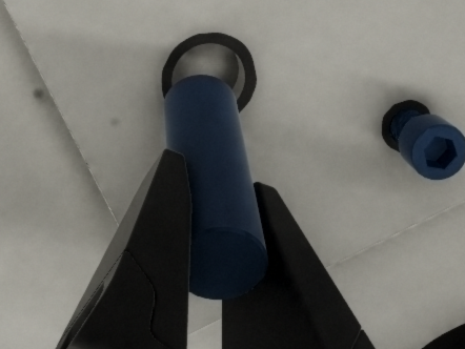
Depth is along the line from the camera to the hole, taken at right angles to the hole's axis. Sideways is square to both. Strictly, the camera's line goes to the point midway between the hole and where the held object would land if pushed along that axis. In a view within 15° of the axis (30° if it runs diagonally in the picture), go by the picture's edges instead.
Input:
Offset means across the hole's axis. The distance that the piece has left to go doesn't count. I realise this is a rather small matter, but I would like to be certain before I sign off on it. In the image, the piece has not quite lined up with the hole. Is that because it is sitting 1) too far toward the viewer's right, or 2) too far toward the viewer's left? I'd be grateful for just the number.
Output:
2
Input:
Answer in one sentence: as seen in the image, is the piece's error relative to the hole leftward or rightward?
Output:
Its error is leftward.
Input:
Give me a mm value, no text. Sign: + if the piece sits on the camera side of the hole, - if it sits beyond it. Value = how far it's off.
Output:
-1.0
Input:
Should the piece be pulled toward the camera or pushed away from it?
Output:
pulled
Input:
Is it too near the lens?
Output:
No
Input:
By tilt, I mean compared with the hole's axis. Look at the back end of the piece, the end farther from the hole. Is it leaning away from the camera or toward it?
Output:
Away
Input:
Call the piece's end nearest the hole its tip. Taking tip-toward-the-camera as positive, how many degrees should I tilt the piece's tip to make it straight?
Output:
-11 degrees
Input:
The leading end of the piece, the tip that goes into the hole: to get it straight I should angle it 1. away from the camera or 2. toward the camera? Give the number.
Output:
1
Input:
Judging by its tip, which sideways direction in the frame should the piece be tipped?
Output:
Left
